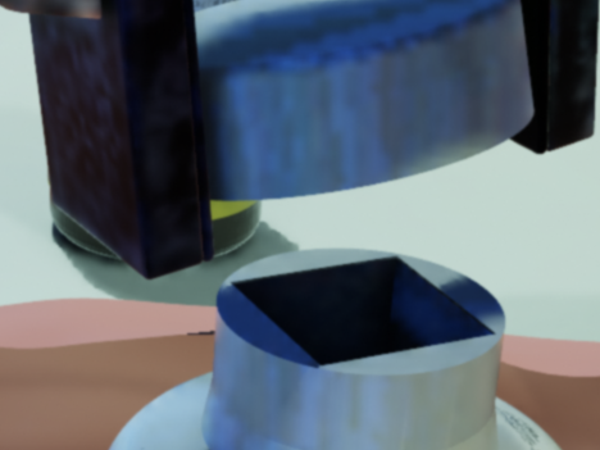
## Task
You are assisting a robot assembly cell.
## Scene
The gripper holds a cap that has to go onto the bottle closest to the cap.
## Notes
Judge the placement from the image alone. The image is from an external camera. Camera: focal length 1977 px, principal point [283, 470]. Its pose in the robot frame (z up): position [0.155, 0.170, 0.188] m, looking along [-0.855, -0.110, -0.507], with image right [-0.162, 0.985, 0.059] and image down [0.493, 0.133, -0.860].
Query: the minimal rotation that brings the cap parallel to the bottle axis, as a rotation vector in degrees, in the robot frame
[-14, 5, 0]

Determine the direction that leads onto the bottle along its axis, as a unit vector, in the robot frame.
[0.00, 0.00, -1.00]

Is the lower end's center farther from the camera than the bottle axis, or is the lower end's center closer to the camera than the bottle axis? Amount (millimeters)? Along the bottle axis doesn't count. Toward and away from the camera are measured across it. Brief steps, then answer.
Lower end at [335, 138], bottle at [360, 307]
Gap along the axis ≈ 20.7 mm
Pushed straight on, it lands at [321, 325]
Its miss has a component of 21.4 px closer to the camera
Scale that way ≈ 4.14 px/mm
Offset = 21.4 / 4.14 = 5.2 mm
So: Closer, 5.2 mm

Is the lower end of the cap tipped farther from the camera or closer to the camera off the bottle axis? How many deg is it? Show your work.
If it were straight, the cap would be seen about 69° from end-on
It's seen about 76° from end-on
Its tail end leans 76 - 69 = 7° farther from the camera, so its lower end points closer to the camera
So: Closer, 7°

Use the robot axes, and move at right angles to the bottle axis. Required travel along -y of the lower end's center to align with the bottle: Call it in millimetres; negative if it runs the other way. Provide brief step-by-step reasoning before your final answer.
Move right ≈ 4.0 mm, along [-0.10, 0.99, 0.00]
Move farther from the camera ≈ 5.2 mm, along [-0.99, -0.10, 0.00]
y: 4.0 × 0.99 + 5.2 × -0.1 = 3.4 mm
So: -3.4

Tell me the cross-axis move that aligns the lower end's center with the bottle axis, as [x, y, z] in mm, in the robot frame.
[-5.5, 3.4, 0.0]

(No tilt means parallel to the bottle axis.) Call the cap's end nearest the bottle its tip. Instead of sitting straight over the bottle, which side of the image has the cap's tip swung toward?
Right

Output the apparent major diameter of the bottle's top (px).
290 px

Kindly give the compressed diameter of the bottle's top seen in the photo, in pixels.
126 px

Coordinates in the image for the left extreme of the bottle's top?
[215, 295]

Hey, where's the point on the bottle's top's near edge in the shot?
[356, 374]

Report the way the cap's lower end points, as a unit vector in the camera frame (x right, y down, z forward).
[0.17, 0.91, 0.39]

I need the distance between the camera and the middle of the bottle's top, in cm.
21.2 cm

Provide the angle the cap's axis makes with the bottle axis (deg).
15°
